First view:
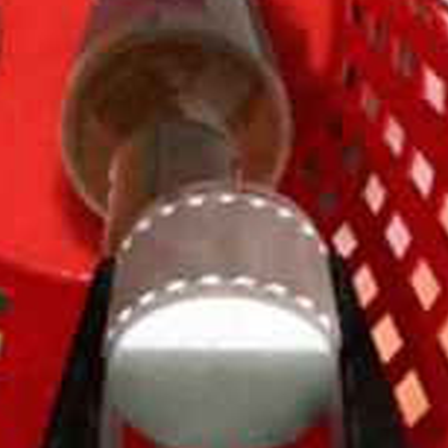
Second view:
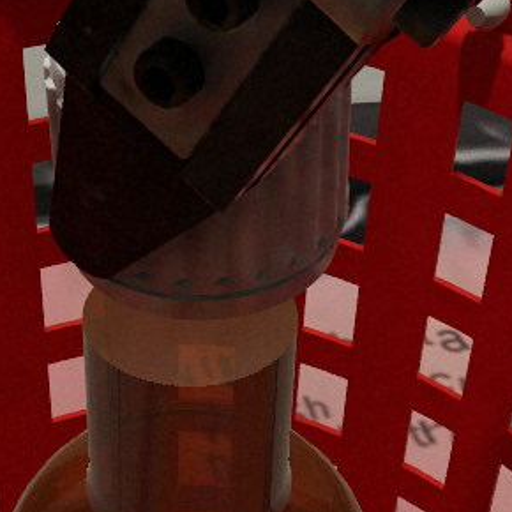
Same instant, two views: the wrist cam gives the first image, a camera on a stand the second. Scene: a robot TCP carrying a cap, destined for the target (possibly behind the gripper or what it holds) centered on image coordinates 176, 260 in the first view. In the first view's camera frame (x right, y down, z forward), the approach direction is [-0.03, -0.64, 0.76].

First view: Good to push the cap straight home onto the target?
Not yet. Swing the cap's back end 3.5° right, pivoting on its leading end. Shift the cap 7.4 mm left and 3.3 mm away from the camera. Then slide it straight on.

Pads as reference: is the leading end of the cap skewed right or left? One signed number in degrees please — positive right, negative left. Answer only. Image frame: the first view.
0.1
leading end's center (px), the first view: (223, 263)
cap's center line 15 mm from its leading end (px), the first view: (222, 330)
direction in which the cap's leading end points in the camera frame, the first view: [0.03, -0.64, 0.77]
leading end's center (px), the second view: (204, 231)
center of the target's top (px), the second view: (191, 313)
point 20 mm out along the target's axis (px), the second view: (193, 165)
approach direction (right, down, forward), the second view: [-0.08, 0.78, 0.63]
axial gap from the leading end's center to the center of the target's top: 5.6 mm
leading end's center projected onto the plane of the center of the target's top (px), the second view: (203, 270)
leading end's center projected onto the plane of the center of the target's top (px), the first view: (221, 241)
